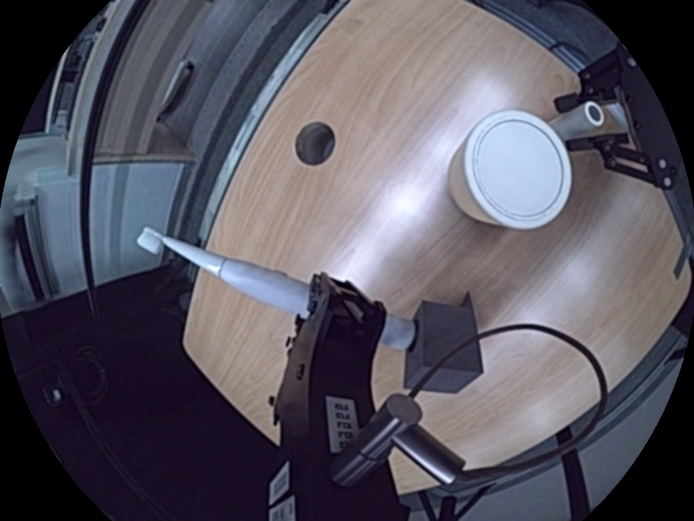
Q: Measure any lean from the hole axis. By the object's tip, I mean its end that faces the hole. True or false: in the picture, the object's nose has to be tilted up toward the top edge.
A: True

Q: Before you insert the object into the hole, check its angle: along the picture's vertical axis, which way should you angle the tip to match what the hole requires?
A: Up

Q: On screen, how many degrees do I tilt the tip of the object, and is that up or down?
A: 6°, up

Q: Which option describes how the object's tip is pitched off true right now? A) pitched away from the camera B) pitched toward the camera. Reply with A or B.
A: A

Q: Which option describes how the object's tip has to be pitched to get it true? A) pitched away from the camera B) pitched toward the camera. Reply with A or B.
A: B

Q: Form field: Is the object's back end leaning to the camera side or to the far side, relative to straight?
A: The back end leans 15° to the camera side.
